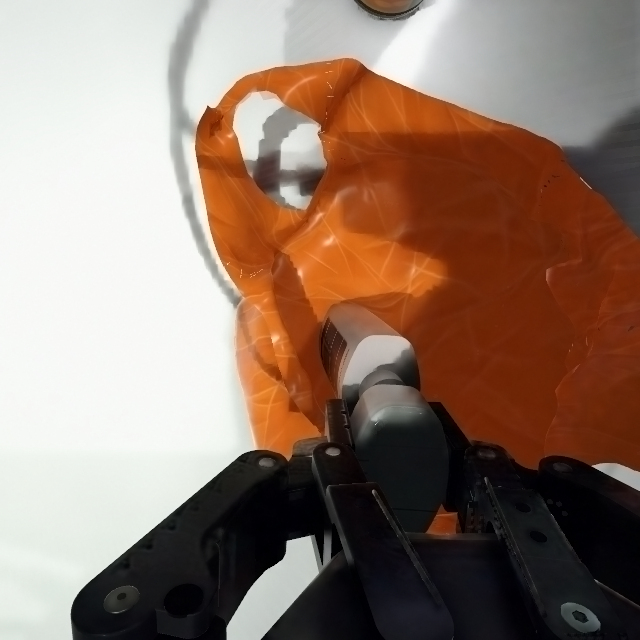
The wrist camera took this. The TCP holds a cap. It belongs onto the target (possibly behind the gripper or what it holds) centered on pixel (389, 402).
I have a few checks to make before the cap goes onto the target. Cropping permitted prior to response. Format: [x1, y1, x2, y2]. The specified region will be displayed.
[320, 350, 510, 540]
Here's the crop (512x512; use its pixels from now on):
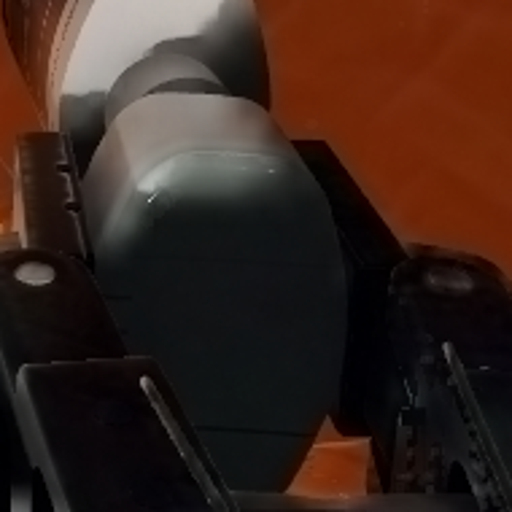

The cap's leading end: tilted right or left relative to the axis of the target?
right

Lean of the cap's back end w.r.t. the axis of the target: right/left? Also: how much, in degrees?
4° left

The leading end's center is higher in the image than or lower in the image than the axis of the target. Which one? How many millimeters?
12.5 mm lower

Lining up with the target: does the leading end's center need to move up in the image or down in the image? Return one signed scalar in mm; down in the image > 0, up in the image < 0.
-12.5

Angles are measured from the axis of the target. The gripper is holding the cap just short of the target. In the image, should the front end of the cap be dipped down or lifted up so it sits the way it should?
down

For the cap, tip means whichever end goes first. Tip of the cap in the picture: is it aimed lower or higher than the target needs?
higher

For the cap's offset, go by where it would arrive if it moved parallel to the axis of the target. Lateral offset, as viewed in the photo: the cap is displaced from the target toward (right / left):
Left

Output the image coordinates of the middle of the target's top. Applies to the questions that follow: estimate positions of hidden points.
(186, 141)

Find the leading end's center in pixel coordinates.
(182, 259)

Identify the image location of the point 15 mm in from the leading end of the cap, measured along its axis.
(205, 320)

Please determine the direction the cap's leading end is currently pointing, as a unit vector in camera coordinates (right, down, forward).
[-0.03, -0.20, 0.98]

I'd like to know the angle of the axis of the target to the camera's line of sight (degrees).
25

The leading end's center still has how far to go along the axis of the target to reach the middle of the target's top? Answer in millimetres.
9.3 mm

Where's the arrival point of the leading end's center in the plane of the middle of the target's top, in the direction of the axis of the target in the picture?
(165, 229)

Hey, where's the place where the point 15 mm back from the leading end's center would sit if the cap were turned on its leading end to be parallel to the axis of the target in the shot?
(215, 316)
